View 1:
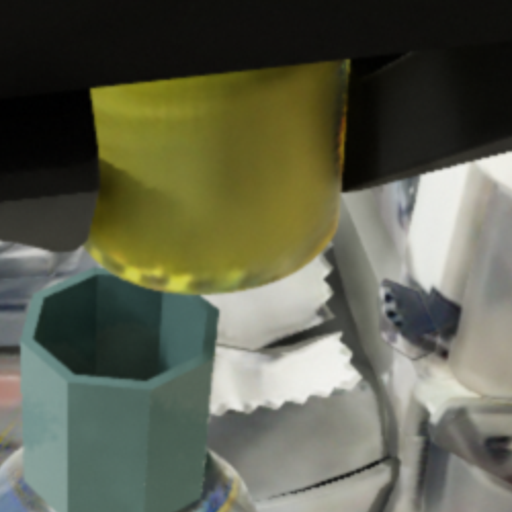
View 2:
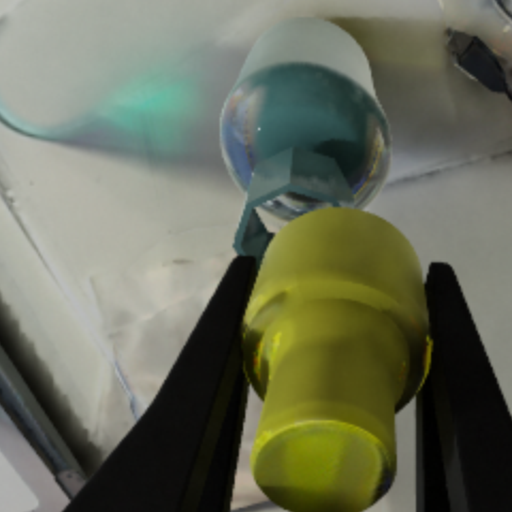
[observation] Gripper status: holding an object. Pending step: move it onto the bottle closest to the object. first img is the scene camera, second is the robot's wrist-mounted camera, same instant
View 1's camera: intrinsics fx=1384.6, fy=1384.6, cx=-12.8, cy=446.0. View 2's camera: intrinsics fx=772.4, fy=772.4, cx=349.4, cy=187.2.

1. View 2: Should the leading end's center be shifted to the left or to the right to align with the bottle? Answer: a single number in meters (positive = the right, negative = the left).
-0.008
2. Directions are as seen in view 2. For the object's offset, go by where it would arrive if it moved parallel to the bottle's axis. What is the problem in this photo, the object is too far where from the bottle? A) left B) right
B
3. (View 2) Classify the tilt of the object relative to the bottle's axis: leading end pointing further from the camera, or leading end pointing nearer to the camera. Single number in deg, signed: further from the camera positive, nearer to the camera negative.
1
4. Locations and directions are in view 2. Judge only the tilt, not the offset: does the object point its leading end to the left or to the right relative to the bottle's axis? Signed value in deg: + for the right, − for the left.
4
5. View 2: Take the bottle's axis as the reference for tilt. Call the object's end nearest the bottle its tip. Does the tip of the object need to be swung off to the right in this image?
No.
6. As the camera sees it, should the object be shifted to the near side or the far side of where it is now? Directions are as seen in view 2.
the near side
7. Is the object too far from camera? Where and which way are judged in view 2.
Yes
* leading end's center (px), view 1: (203, 221)
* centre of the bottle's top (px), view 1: (121, 324)
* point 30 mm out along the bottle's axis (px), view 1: (129, 88)
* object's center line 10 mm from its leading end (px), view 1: (203, 139)
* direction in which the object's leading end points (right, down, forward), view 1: [0.11, 0.74, 0.66]
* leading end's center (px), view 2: (341, 281)
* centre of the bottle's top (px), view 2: (295, 241)
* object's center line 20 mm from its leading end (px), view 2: (335, 342)
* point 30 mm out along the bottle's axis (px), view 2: (288, 325)
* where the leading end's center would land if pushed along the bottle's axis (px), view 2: (339, 247)
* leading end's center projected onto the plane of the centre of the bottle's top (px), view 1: (195, 323)
